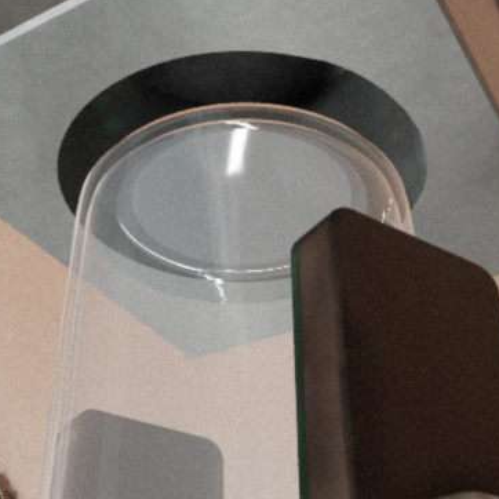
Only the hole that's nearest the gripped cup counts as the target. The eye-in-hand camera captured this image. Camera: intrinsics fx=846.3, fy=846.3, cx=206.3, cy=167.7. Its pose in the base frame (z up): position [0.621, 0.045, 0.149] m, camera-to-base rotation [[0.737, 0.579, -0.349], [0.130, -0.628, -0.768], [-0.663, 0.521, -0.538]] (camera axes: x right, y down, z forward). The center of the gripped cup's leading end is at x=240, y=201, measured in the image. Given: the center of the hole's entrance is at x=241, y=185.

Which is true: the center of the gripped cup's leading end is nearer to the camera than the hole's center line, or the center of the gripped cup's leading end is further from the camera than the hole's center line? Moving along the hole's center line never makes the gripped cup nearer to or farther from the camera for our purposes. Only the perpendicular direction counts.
further
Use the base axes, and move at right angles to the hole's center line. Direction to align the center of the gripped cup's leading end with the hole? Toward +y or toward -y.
+y
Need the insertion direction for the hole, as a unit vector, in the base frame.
[-0.66, 0.00, -0.76]
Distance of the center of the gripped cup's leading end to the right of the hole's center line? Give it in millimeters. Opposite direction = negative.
-0.1
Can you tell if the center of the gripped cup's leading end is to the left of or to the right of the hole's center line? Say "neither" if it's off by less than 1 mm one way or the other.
neither
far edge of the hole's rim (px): x=241, y=282
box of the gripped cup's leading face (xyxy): [88, 95, 394, 281]
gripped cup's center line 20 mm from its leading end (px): x=244, y=333
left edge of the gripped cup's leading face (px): x=89, y=204
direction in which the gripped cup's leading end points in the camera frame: [0.00, -0.77, 0.64]
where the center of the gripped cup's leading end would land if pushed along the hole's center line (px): x=240, y=199
